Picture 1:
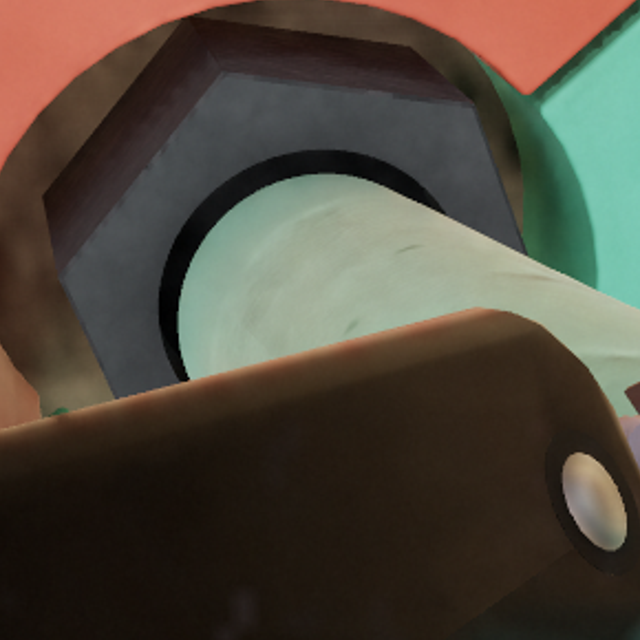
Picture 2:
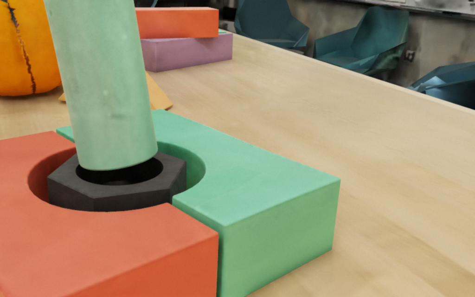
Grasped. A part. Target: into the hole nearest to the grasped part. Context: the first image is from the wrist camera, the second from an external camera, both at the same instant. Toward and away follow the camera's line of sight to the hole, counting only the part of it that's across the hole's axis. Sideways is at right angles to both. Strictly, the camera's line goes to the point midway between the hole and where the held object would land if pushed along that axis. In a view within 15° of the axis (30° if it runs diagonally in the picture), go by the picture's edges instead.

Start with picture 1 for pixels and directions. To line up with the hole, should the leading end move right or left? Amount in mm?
right, 0.5 mm
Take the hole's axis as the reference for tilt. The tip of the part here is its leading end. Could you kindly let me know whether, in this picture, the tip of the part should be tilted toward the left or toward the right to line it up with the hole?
The tip should be tilted toward the right.
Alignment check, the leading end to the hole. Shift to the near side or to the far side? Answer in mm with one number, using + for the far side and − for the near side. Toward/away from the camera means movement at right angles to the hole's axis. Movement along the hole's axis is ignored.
+0.3
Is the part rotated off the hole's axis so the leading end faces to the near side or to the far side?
far side
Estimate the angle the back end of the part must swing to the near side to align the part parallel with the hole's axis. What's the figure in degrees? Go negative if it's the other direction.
-7
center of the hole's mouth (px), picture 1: x=316, y=300
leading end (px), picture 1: x=320, y=315
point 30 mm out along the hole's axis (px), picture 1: x=364, y=384
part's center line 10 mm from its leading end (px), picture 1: x=337, y=330
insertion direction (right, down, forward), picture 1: [-0.30, -0.30, 0.91]
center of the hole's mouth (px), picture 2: x=120, y=167
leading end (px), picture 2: x=119, y=157
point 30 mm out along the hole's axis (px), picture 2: x=117, y=108
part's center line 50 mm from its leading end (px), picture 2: x=99, y=52
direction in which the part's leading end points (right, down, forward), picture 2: [0.11, 0.94, 0.31]
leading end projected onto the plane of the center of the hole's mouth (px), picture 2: x=119, y=168
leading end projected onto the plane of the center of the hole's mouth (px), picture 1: x=312, y=300
